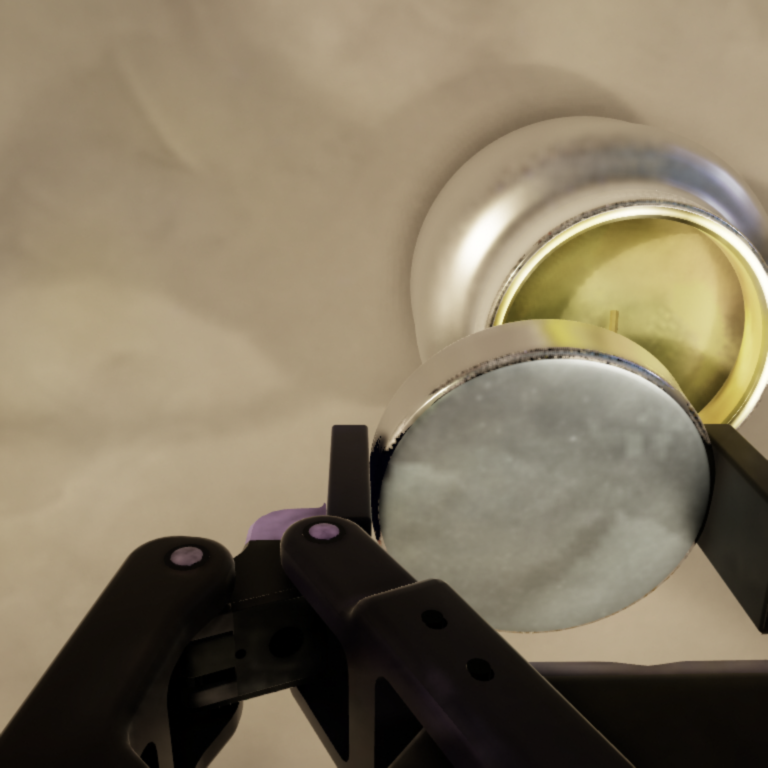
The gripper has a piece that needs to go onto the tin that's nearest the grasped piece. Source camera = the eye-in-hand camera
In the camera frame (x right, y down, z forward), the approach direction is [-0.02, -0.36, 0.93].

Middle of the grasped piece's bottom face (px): (530, 466)
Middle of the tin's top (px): (632, 351)
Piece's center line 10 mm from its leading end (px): (540, 496)
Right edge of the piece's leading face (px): (691, 465)
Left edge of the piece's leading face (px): (369, 468)
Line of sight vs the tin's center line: 26 deg
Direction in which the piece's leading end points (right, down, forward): [-0.02, -0.46, 0.89]
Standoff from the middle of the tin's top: 6.2 mm
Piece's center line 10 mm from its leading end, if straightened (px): (540, 491)
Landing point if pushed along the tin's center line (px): (525, 453)
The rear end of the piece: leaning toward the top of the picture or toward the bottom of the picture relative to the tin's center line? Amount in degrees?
Down, 6 deg
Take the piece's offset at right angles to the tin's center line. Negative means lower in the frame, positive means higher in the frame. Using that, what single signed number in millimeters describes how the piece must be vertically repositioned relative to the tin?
+21.7 mm
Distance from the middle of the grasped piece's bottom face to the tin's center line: 29.3 mm
